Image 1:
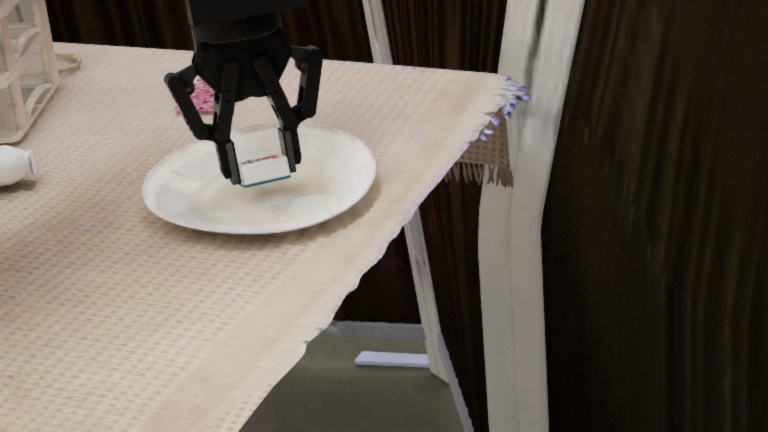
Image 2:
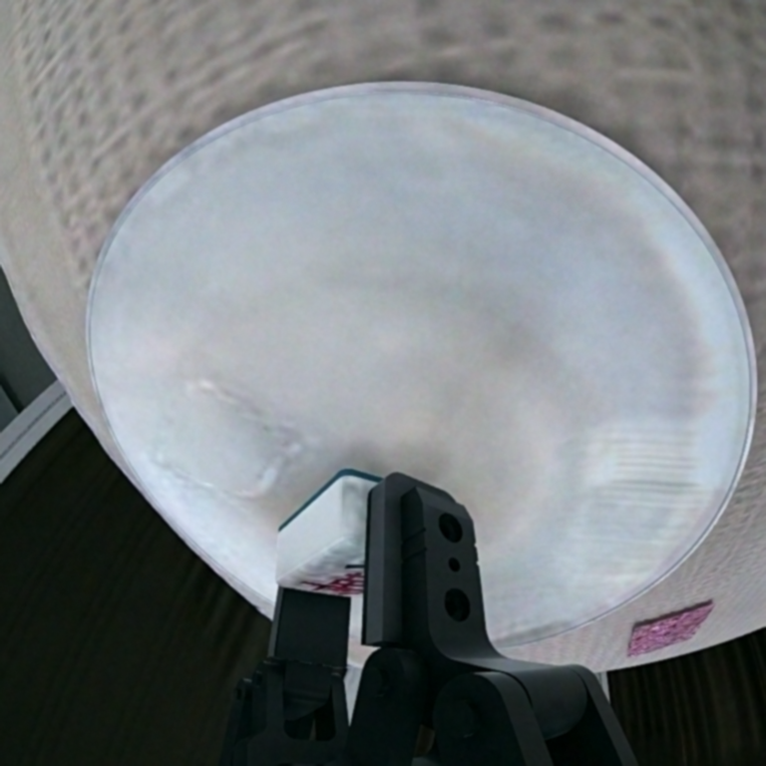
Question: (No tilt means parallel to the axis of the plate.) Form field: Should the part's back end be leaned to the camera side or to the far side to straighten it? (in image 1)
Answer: The back end should be leaned 17° to the camera side.
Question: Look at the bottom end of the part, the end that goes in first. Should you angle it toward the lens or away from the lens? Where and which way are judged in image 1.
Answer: away
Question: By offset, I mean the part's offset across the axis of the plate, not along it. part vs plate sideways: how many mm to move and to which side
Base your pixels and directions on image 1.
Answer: 1.9 mm, left
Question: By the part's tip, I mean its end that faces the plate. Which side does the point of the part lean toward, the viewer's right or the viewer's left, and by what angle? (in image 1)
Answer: The viewer's right, 4°
